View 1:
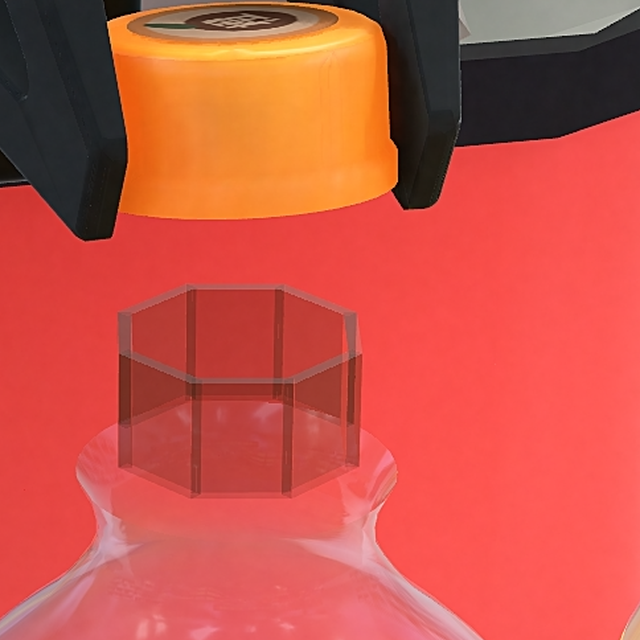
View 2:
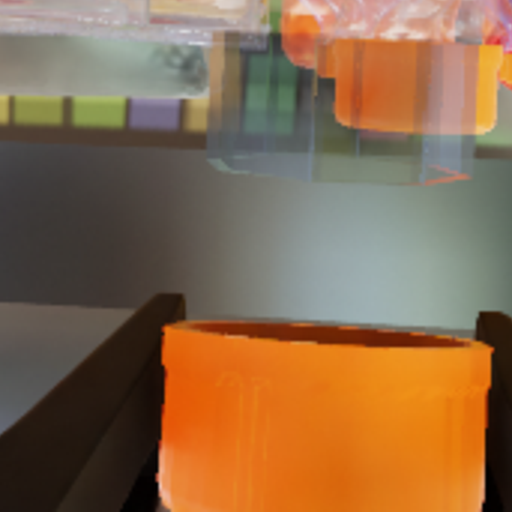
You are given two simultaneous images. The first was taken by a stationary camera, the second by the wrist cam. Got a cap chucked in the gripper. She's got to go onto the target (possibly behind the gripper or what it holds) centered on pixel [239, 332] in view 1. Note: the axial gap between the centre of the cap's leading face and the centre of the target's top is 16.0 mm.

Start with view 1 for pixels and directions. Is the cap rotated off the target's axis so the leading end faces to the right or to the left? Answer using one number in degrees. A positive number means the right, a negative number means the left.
3
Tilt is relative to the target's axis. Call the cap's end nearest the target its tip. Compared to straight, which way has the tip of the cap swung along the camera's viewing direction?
Toward the camera
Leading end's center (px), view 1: (240, 184)
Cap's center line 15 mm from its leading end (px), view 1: (233, 36)
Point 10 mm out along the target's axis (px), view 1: (240, 242)
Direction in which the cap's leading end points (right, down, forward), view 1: [0.02, 0.97, 0.26]
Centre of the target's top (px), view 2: (336, 167)
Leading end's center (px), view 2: (328, 334)
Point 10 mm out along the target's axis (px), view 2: (331, 270)
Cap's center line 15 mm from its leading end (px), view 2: (319, 500)
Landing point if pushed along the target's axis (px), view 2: (336, 168)
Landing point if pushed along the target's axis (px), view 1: (237, 330)
